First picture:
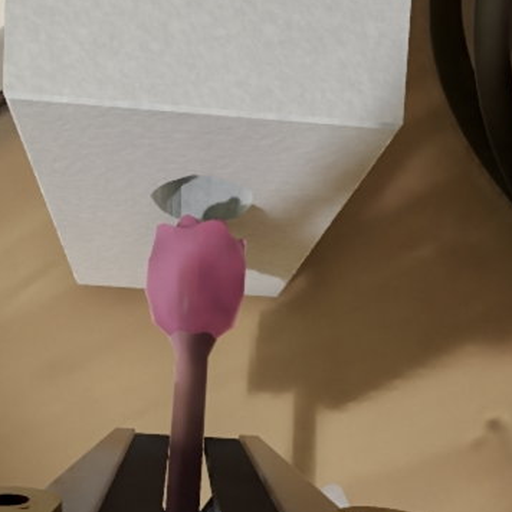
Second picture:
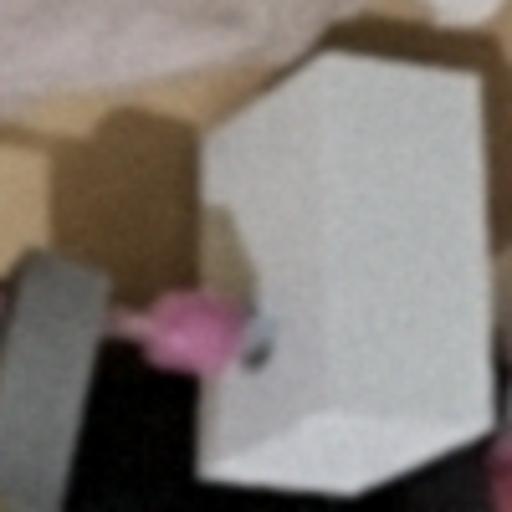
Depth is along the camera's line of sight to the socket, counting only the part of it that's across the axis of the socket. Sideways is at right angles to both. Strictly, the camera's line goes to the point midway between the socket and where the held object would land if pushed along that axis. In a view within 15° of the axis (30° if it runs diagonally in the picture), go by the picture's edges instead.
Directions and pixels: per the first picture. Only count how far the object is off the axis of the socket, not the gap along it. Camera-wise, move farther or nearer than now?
Farther
